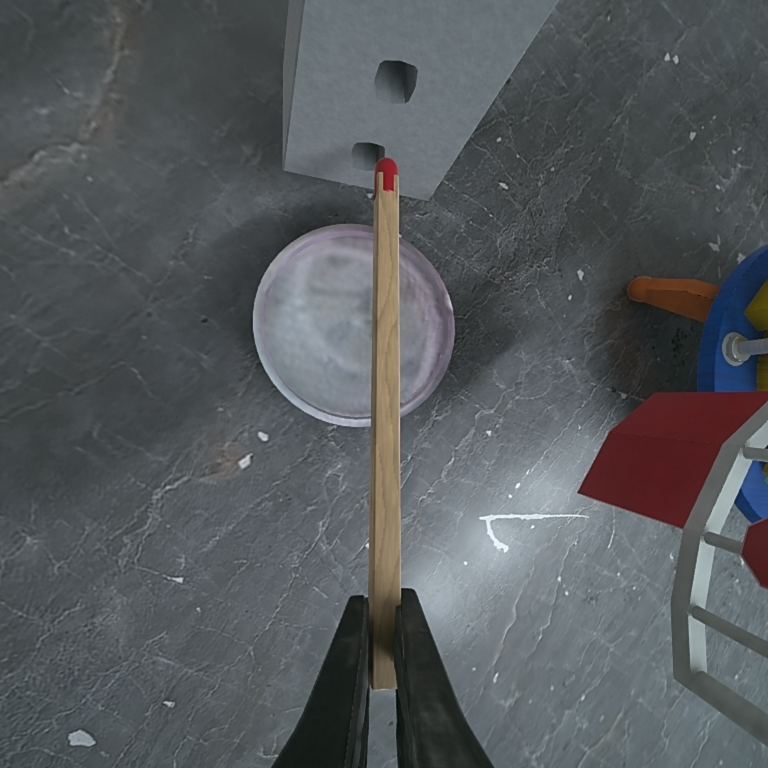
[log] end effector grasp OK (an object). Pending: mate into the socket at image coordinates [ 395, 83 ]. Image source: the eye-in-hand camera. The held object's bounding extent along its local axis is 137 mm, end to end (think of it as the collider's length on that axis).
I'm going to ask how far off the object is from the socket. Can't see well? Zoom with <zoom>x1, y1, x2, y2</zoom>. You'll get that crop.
<zoom>240, 50, 470, 280</zoom>
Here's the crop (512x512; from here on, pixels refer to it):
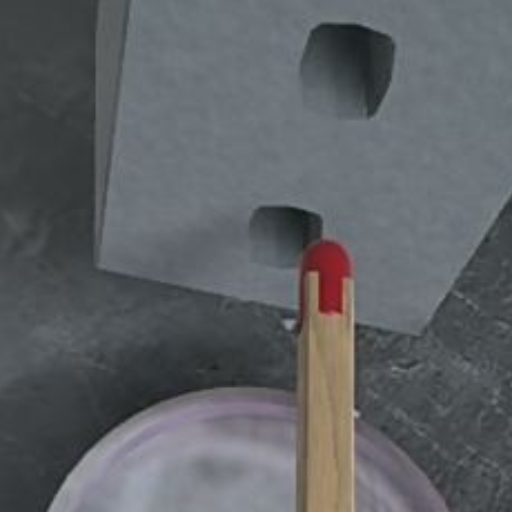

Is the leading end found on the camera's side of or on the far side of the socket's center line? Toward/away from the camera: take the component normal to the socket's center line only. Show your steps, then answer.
Leading end at (325, 248), socket at (345, 73)
Gap along the axis ≈ 18.1 mm
Pushed straight in, it lands at (318, 142)
Its miss has a component of 64.6 px away from the camera
Scale that way ≈ 7.02 px/mm
Offset = 64.6 / 7.02 = 9.2 mm
Answer: Far side

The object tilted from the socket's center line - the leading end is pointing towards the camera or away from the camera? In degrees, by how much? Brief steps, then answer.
Leading end at (325, 248)
30 mm back along its center line: (324, 438)
If it were straight, that would be at (339, 441)
The difference has a component of 4.2 px towards the camera
At about 4.51 px/mm, that's 4.2 / 4.51 = 0.9 mm
Its tail end leans asin(0.9 / 30) = 2° that way, so its leading end points away from the camera
Answer: Away, 2°

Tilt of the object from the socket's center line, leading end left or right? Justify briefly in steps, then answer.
Leading end at (325, 248)
30 mm back along its center line: (324, 438)
If it were straight, that would be at (339, 441)
The difference has a component of 14.1 px left
At about 7.74 px/mm, that's 14.1 / 7.74 = 1.8 mm
Its tail end leans asin(1.8 / 30) = 3° that way, so its leading end points right
Answer: Right

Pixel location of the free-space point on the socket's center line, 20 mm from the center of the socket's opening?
(355, 198)

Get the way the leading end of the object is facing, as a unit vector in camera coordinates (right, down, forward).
[0.01, -0.97, 0.26]

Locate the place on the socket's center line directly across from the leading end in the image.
(354, 186)
